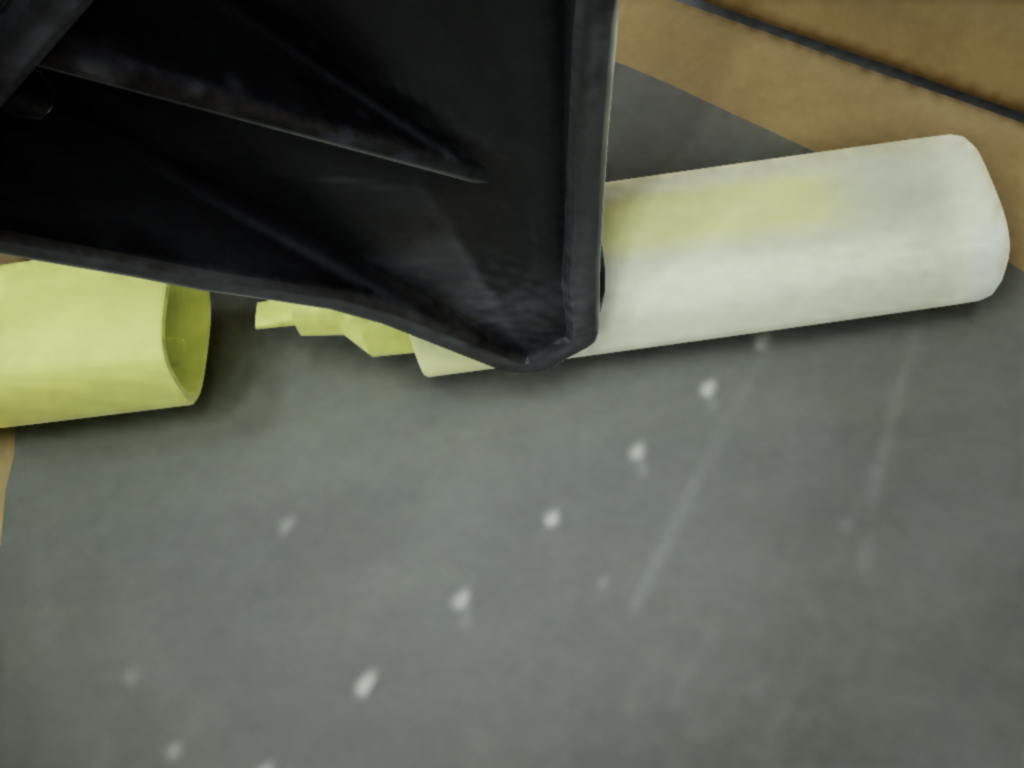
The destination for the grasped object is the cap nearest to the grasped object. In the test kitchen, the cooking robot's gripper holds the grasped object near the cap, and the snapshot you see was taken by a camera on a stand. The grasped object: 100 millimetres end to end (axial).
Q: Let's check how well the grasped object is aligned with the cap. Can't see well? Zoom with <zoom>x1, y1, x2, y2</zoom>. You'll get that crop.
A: <zoom>110, 240, 380, 510</zoom>
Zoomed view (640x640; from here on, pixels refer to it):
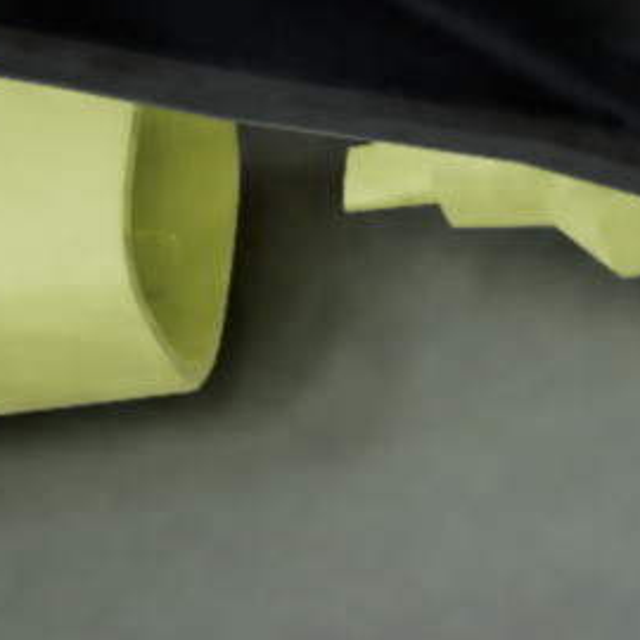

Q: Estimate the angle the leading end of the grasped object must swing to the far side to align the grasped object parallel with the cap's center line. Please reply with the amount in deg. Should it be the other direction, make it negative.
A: -1

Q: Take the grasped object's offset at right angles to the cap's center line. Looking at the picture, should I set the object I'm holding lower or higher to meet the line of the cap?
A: higher

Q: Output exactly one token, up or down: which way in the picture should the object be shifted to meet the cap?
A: up

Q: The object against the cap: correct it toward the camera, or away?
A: toward the camera

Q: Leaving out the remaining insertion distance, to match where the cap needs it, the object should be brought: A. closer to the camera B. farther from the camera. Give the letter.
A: A

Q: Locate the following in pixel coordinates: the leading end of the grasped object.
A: (348, 179)

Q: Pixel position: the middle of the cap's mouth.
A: (184, 190)

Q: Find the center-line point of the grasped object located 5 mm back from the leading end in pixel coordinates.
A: (430, 168)

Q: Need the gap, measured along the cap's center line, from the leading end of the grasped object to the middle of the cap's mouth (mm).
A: 9.4 mm

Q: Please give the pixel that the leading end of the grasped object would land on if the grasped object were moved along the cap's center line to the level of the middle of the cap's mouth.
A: (195, 200)

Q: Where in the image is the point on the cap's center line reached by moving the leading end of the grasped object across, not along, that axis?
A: (339, 169)
